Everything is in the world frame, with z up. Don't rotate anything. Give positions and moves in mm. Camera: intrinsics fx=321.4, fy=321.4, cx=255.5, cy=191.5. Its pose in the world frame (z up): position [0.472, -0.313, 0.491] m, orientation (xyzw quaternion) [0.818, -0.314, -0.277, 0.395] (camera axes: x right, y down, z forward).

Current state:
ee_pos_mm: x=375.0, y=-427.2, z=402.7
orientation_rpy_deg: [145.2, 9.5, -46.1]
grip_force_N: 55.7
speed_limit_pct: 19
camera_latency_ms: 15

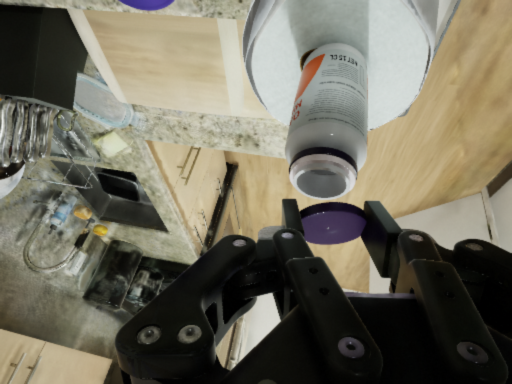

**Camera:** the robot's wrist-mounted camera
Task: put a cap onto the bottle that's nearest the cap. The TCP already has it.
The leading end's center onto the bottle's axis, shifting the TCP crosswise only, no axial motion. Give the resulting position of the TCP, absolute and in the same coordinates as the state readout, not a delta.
x=369.9, y=-423.4, z=402.7
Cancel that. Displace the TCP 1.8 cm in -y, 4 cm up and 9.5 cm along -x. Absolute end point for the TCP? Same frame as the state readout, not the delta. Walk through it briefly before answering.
Now at x=375.0, y=-427.2, z=402.7
Move by x=-95.0, y=-18.0, z=40.0
x: 375.0 - 95.0 = 280.0
y: -427.2 - 18.0 = -445.2
z: 402.7 + 40.0 = 442.7
Answer: x=280.0, y=-445.2, z=442.7
